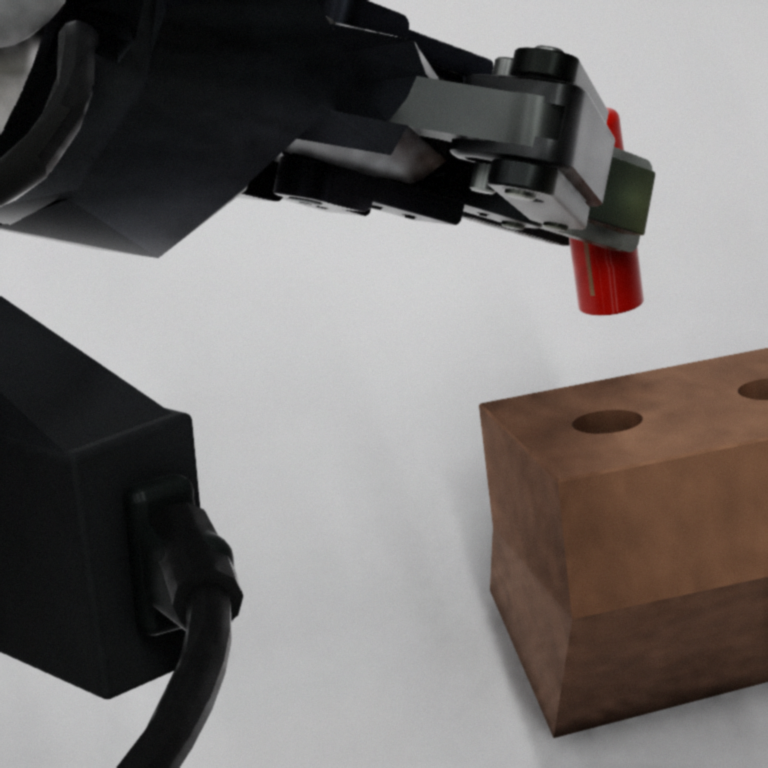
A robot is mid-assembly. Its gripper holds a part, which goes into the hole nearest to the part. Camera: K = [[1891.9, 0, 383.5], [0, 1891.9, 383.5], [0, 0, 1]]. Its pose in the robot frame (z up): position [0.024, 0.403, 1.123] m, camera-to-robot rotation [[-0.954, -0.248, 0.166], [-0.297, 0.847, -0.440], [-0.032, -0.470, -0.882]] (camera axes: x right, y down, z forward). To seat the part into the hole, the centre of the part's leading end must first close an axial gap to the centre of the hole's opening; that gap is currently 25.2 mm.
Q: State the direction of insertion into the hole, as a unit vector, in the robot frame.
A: [-0.30, 0.64, -0.71]
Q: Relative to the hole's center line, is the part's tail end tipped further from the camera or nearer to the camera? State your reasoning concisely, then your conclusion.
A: Leading end at [611, 304]
10 mm back along its center line: [605, 264]
If it were straight, that would be at [607, 263]
The difference has a component of 0.5 px nearer to the camera
At about 1.05 px/mm, that's 0.5 / 1.05 = 0.5 mm
Its tail end leans asin(0.5 / 10) = 3° that way, so its leading end points further from the camera
So: Nearer
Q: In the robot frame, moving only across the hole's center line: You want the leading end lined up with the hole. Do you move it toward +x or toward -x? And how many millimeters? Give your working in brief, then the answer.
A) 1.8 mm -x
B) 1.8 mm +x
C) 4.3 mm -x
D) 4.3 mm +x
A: Move to the right ≈ -3.5 mm, along [-0.94, -0.32, 0.12]
Move further from the camera ≈ -10.1 mm, along [0.15, -0.70, -0.70]
x: -3.5 × -0.94 + -10.1 × 0.15 = 1.8 mm
So: B
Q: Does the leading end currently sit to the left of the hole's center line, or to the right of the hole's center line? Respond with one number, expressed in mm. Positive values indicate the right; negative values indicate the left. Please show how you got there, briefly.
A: Leading end at [611, 304], hole at [607, 421]
Gap along the axis ≈ 25.2 mm
Pushed straight in, it lands at [620, 406]
Its miss has a component of 15.0 px to the right
Scale that way ≈ 4.27 px/mm
Offset = 15.0 / 4.27 = 3.5 mm
So: 3.5
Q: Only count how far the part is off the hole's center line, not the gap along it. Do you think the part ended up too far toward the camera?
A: No
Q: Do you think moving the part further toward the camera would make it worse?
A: No
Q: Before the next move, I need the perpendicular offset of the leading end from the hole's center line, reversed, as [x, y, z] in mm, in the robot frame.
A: [1.8, 8.2, 6.7]
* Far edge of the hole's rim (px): [606, 410]
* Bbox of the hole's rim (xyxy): [572, 409, 642, 433]
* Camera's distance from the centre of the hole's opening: 44.5 cm
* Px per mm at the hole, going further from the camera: 1.4
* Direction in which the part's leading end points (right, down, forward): [0.17, 0.93, 0.33]
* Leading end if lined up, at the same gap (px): [597, 318]
